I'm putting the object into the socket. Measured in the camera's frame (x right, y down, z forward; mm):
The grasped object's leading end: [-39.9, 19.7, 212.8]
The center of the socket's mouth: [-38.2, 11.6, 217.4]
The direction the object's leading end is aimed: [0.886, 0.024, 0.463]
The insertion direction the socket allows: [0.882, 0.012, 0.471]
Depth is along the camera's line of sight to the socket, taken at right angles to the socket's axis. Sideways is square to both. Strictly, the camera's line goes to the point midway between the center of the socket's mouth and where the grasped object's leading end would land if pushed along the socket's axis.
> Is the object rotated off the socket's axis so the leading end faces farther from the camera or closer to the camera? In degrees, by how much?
0°

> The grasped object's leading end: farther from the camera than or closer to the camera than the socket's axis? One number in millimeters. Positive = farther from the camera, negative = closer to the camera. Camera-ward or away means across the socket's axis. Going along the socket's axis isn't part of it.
-2.6

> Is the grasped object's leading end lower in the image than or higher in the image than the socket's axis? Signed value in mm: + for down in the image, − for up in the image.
8.4

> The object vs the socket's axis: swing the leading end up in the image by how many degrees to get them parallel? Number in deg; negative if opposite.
1
